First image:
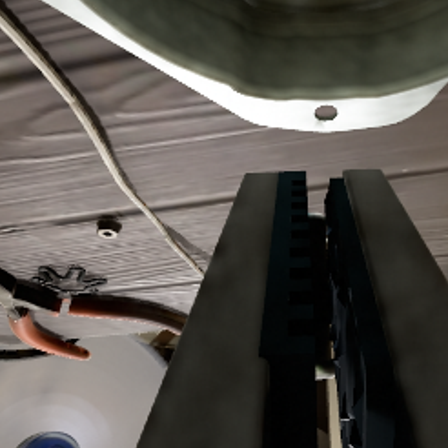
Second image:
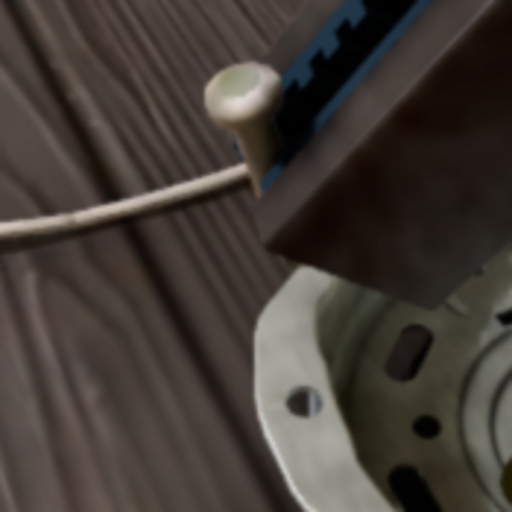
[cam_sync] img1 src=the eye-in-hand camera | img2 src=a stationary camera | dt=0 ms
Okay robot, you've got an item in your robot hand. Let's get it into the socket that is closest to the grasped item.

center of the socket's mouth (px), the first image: (326, 113)
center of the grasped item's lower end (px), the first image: (313, 214)
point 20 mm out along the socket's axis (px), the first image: (331, 201)
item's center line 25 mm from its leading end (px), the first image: (319, 370)
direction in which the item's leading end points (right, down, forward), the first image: [-0.03, -0.96, 0.28]
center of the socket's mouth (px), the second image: (304, 401)
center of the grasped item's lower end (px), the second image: (300, 256)
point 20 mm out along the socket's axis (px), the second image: (312, 289)
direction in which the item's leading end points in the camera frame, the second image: [0.23, 0.62, 0.75]
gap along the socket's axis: 0.0222 m
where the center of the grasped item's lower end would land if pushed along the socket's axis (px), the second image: (293, 382)
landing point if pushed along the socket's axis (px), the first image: (309, 115)
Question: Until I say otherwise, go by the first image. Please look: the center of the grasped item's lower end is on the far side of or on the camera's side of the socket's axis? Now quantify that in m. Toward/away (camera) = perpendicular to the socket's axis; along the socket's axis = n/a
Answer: far side, 0.0005 m
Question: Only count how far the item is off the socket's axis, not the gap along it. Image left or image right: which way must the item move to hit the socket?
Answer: Image right
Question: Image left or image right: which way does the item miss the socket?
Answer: Image left
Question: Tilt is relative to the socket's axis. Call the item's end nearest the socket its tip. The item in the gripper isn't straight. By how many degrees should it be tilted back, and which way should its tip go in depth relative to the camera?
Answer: 15°, tip away from the camera
